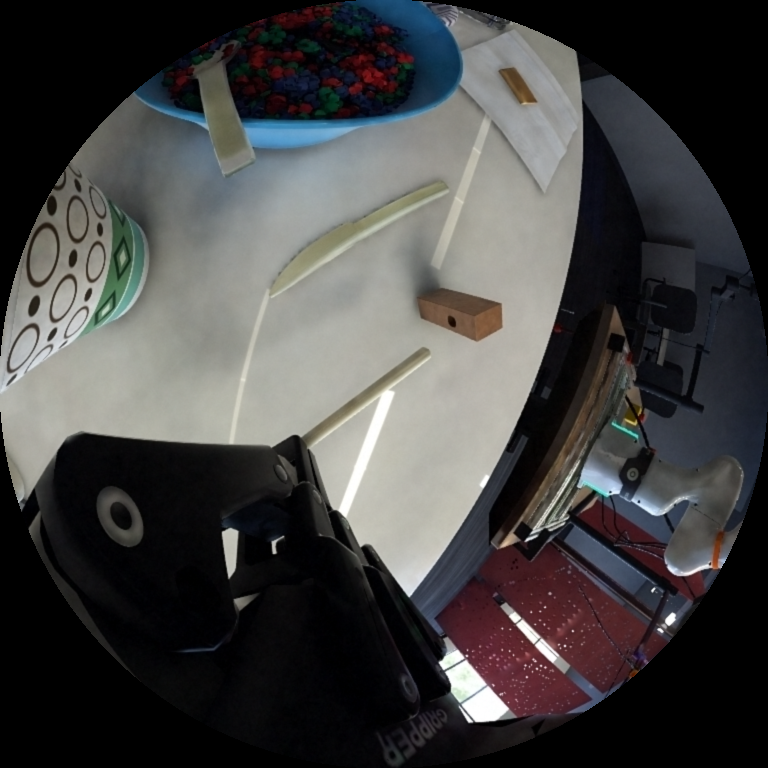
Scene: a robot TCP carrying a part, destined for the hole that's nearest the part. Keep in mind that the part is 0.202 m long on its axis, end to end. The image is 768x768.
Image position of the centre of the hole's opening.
[451, 321]

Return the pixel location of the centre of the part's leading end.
[427, 351]

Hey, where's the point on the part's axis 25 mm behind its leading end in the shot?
[391, 378]

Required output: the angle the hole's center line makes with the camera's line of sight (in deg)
56

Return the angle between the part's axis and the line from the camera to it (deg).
60

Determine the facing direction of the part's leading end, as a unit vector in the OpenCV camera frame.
[0.75, -0.57, 0.32]

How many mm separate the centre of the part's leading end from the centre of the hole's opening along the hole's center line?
27.2 mm

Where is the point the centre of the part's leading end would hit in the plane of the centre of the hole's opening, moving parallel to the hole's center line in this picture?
[464, 332]

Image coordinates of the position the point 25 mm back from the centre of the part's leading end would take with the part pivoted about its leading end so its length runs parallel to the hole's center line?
[387, 372]

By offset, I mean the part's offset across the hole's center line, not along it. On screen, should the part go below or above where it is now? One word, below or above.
above

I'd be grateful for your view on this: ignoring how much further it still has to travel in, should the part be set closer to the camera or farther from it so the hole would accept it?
farther

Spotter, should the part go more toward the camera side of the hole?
No

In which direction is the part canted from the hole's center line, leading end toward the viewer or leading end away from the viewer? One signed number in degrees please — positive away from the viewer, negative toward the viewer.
+4

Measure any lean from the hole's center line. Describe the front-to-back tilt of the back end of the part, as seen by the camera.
Leaning toward the camera
